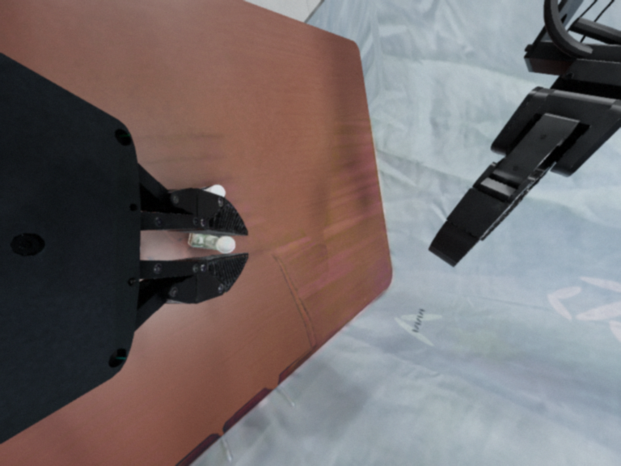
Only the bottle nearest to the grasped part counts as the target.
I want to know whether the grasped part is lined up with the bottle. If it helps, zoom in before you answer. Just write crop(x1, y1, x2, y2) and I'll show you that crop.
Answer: crop(180, 200, 280, 300)
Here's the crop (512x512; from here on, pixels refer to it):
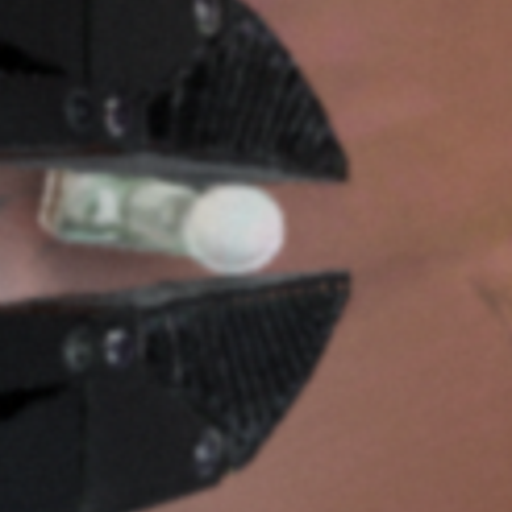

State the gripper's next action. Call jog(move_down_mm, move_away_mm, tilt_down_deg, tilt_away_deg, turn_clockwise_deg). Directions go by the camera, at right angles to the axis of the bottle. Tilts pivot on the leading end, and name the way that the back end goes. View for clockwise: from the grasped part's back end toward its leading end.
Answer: jog(0.2, -0.4, 1, 15, 0)
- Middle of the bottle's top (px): [184, 217]
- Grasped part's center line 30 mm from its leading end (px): [235, 228]
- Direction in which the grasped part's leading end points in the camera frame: [-0.42, 0.05, 0.91]

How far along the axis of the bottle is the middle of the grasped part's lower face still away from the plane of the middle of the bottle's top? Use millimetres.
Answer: Can't tell exactly at this size: probably 22 to 48 mm. A closer look would help.
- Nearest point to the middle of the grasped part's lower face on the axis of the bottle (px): [225, 229]
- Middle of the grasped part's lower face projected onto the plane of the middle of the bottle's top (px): [186, 217]
